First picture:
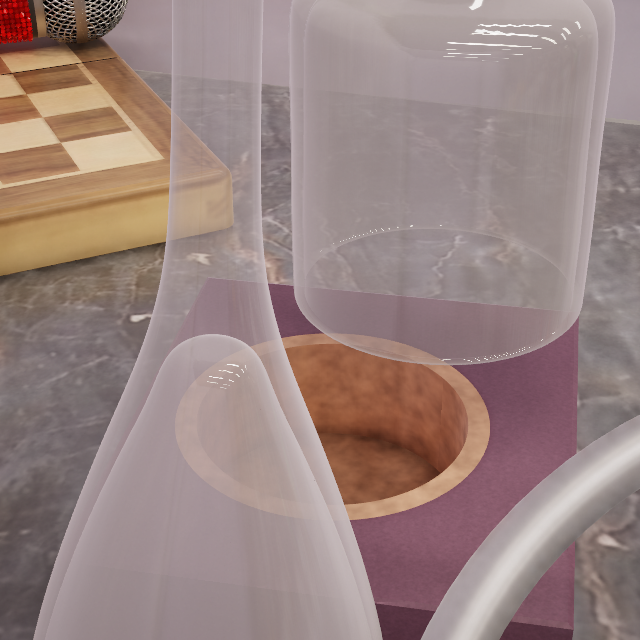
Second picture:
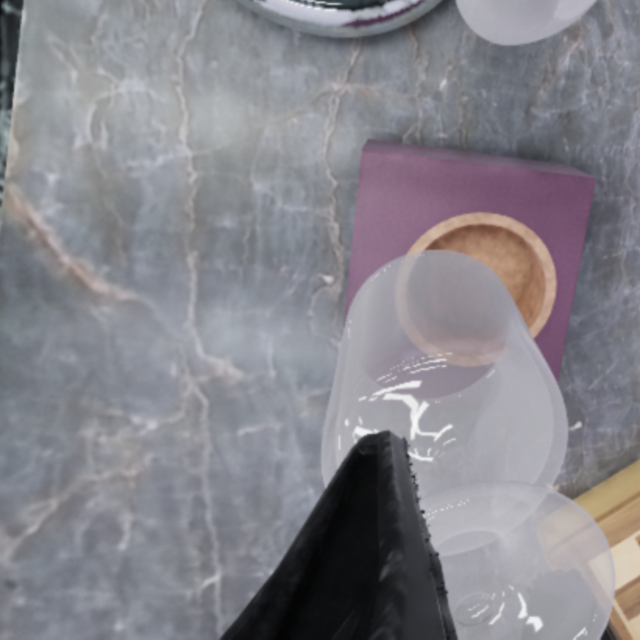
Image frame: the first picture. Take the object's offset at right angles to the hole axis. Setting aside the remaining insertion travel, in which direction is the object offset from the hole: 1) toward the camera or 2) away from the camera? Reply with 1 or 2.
1
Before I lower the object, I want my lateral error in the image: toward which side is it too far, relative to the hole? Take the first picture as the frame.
The right.
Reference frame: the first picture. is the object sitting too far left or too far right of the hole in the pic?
too far right
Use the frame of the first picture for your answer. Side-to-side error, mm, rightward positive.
24.7 mm
